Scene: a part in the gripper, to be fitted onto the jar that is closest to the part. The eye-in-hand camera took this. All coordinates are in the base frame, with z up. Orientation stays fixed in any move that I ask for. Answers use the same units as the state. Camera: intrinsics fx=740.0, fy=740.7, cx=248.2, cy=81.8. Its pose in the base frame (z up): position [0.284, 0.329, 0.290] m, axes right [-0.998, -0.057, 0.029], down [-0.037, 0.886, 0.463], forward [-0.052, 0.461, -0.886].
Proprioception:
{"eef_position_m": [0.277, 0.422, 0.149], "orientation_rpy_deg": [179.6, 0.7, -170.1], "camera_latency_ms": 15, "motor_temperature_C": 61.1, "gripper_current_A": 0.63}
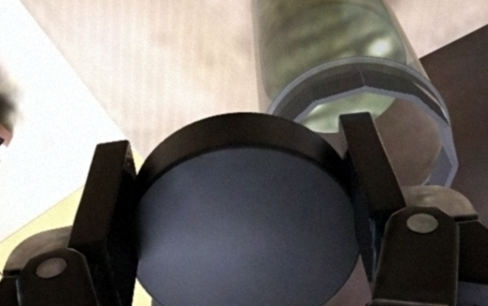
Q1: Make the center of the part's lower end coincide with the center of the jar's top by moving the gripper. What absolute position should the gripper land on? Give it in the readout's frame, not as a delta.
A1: [0.250, 0.415, 0.142]
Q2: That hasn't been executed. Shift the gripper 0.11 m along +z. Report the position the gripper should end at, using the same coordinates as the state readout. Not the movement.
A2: [0.277, 0.422, 0.259]
